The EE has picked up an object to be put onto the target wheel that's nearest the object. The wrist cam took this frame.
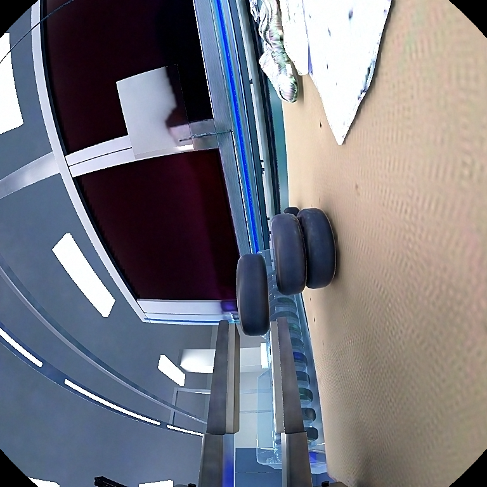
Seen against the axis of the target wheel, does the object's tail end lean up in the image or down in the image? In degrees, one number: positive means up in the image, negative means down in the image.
2

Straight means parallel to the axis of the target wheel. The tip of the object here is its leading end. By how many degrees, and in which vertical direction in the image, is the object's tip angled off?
2° down

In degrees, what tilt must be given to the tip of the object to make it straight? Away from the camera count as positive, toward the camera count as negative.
-2°

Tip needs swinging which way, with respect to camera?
Toward the camera.

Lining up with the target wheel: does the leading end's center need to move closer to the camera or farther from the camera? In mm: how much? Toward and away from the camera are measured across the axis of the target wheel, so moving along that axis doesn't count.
Unclear from this view: probably between 14.0 mm closer and 10.0 mm farther. I'd look again from closer, or from another side.

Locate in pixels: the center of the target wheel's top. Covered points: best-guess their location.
[273, 255]

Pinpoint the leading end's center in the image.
[267, 294]

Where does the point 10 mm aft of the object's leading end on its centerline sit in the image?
[248, 295]

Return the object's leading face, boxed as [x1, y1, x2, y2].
[264, 256, 270, 332]

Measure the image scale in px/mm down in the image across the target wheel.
1.9

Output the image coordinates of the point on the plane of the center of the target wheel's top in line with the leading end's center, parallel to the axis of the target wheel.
[277, 292]

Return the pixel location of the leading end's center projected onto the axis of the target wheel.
[263, 256]

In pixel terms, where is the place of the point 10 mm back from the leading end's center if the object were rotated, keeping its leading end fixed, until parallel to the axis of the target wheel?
[248, 295]
